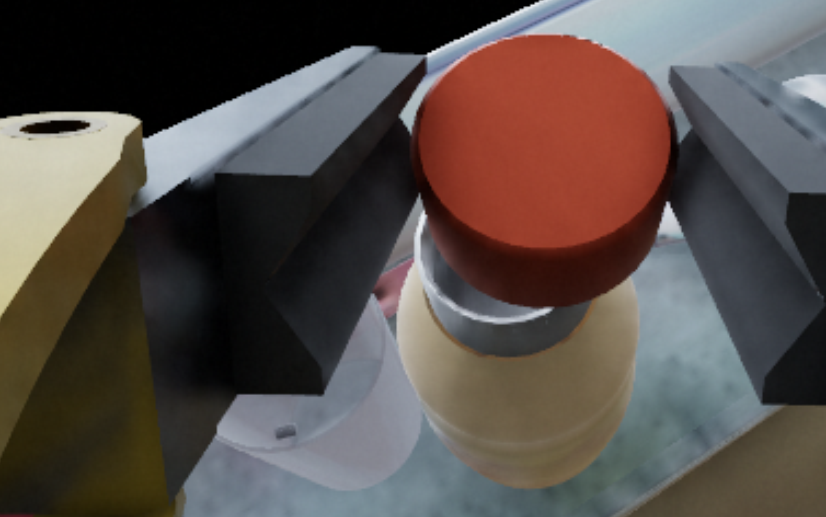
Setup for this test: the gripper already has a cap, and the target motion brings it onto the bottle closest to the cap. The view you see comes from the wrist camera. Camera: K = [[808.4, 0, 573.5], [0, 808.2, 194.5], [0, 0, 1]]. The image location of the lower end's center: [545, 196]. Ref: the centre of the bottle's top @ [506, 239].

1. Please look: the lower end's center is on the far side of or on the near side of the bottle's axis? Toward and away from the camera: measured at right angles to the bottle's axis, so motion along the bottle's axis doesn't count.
near side
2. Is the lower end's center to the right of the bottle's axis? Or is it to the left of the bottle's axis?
right
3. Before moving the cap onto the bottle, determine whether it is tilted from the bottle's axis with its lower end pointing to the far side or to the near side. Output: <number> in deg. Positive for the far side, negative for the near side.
1
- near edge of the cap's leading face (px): [556, 308]
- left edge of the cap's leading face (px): [426, 206]
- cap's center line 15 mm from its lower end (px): [545, 151]
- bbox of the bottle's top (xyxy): [413, 161, 598, 327]
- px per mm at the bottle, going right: 5.1
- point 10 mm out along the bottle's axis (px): [503, 216]
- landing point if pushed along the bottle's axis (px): [547, 250]
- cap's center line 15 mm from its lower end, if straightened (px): [543, 150]
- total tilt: 1°
